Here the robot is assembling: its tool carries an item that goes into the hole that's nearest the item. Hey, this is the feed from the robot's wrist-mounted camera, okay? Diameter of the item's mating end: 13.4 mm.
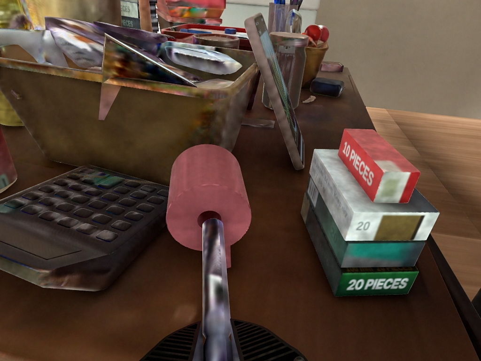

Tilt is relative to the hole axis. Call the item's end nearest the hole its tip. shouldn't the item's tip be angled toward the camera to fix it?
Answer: no
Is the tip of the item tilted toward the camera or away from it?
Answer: toward
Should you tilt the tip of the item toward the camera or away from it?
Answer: away
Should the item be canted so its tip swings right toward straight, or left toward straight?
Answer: Left
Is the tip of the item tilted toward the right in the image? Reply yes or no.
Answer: yes
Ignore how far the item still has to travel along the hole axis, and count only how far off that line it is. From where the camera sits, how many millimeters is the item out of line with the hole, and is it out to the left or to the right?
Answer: 2.0 mm, to the right
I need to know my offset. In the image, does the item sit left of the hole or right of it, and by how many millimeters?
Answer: Right of it, 2.0 mm
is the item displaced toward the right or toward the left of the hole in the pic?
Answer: toward the right
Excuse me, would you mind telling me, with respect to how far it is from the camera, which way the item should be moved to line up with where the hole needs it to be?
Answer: Farther from the camera
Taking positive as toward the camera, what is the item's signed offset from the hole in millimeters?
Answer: +1.8 mm
